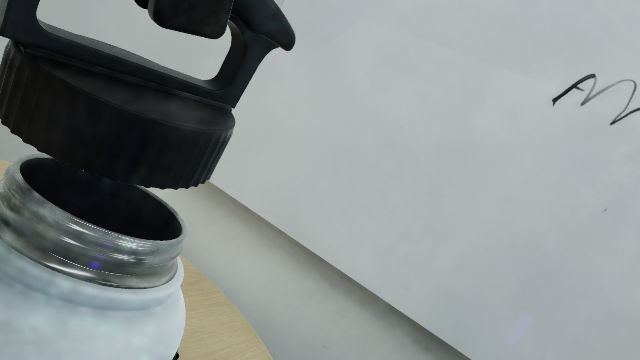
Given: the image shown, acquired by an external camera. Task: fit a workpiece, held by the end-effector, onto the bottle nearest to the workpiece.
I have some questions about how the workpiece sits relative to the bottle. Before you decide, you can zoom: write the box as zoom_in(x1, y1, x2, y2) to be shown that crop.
zoom_in(0, 0, 310, 310)
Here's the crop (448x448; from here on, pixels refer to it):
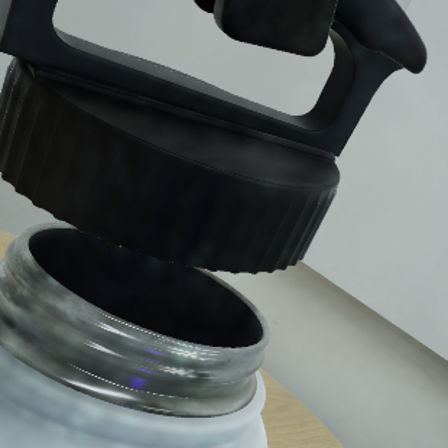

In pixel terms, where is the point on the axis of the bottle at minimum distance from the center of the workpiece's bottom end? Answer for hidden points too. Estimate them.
(196, 212)

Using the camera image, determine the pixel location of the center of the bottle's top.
(158, 283)

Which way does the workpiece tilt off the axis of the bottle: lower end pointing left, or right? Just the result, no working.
right

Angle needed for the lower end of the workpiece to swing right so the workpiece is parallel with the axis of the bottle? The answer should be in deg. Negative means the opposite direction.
-5.8

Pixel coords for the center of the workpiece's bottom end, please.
(164, 195)

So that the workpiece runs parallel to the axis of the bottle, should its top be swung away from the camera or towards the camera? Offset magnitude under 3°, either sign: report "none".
away

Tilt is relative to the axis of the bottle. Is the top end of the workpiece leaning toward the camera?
Yes

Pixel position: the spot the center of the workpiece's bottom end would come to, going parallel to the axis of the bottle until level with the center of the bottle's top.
(126, 268)

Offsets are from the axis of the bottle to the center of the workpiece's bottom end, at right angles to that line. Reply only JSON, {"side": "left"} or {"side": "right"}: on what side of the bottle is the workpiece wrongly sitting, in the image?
{"side": "left"}

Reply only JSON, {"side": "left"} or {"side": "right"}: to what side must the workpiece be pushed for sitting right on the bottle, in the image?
{"side": "right"}

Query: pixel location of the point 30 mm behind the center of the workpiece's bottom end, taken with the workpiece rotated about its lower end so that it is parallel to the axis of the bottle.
(226, 78)

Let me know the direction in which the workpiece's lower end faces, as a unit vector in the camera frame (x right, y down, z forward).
[-0.46, 0.84, 0.28]

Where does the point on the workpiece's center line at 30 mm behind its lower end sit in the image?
(211, 73)
